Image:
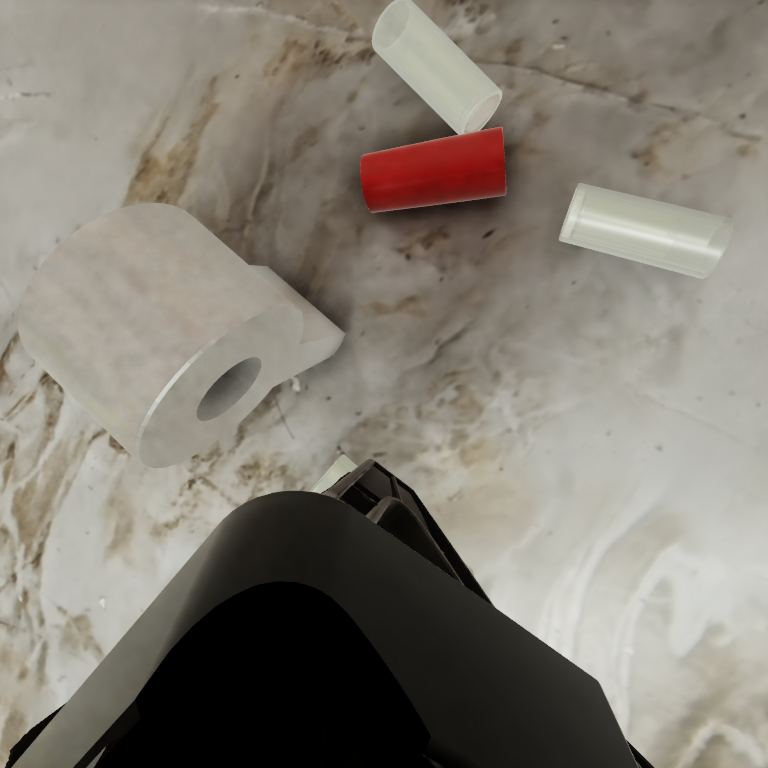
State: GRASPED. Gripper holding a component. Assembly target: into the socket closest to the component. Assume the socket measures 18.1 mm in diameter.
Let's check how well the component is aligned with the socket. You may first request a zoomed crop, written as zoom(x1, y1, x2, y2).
zoom(150, 290, 380, 520)
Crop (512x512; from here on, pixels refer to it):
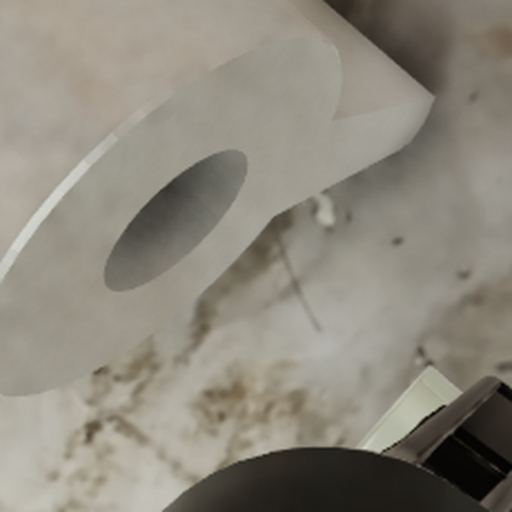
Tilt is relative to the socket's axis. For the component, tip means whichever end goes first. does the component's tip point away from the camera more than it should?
no
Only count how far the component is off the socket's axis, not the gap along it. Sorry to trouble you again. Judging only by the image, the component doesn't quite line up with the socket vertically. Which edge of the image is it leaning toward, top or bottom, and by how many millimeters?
Bottom, 1.5 mm
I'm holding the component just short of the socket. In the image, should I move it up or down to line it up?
up
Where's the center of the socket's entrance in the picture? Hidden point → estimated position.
[178, 221]
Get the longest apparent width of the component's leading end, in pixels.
166
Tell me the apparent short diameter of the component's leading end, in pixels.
5
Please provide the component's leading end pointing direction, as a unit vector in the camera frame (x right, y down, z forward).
[-0.75, -0.66, 0.01]
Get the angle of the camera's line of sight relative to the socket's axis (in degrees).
69.9
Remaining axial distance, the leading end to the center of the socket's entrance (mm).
27.6 mm
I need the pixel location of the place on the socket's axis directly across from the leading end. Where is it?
[387, 413]
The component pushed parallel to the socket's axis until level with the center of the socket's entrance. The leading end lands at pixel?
[167, 232]
